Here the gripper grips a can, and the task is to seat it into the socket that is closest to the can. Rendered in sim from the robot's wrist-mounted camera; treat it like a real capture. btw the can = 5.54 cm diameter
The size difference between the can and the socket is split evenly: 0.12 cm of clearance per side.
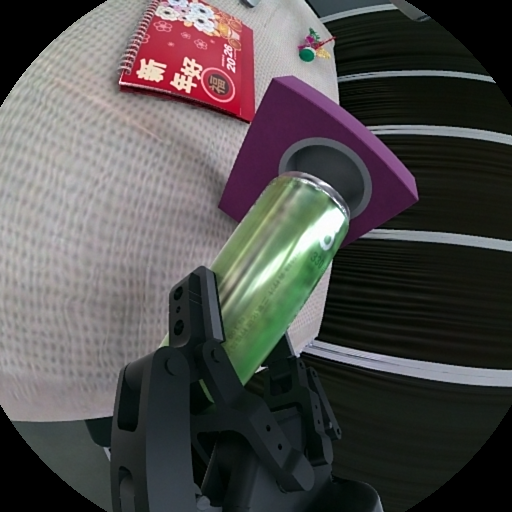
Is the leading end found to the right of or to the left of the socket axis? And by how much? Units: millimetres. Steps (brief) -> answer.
Leading end at [313, 199], socket at [323, 184]
Gap along the axis ≈ 20.7 mm
Pushed straight in, it lands at [322, 183]
Its miss has a component of 0.7 px to the left
Scale that way ≈ 1.45 px/mm
Offset = 0.7 / 1.45 = 0.5 mm
Final answer: left, 0.5 mm
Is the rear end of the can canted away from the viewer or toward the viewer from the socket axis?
away
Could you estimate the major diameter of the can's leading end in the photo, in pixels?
82 px
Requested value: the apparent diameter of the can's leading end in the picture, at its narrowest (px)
37 px
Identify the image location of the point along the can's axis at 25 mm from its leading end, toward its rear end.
[292, 231]
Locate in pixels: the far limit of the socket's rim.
[308, 210]
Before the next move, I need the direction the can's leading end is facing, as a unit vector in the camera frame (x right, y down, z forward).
[0.56, -0.82, 0.08]
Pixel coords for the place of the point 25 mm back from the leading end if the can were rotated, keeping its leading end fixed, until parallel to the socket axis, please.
[299, 225]
